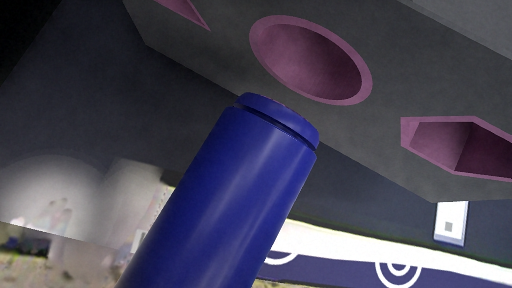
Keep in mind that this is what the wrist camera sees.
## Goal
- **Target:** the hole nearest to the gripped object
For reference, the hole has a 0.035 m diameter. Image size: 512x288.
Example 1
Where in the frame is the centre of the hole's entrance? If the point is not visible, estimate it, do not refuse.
(307, 66)
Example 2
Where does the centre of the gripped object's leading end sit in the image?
(281, 113)
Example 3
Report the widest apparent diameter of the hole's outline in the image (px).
115
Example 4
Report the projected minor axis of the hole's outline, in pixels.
59
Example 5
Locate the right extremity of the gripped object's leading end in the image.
(320, 134)
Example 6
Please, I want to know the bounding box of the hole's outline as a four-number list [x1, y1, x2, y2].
[257, 24, 361, 99]
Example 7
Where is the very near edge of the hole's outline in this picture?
(324, 36)
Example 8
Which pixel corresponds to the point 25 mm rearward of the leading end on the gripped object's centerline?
(242, 182)
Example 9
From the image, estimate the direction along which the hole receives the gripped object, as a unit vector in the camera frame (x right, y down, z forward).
[0.49, -0.85, 0.22]
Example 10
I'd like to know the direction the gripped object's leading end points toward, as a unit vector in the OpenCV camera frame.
[0.49, -0.87, 0.08]
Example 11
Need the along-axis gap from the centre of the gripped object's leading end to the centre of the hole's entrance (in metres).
0.015
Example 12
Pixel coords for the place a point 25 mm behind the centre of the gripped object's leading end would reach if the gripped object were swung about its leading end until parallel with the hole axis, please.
(242, 182)
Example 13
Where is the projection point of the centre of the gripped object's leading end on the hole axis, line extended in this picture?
(283, 107)
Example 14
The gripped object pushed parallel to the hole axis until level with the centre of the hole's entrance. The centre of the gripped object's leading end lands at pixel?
(304, 74)
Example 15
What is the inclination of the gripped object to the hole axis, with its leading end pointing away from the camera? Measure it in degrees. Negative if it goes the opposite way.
-8
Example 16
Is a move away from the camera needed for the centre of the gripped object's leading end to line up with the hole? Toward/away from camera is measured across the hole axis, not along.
No
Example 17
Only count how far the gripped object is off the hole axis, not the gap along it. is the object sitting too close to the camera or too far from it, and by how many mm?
too far from the camera, 5 mm
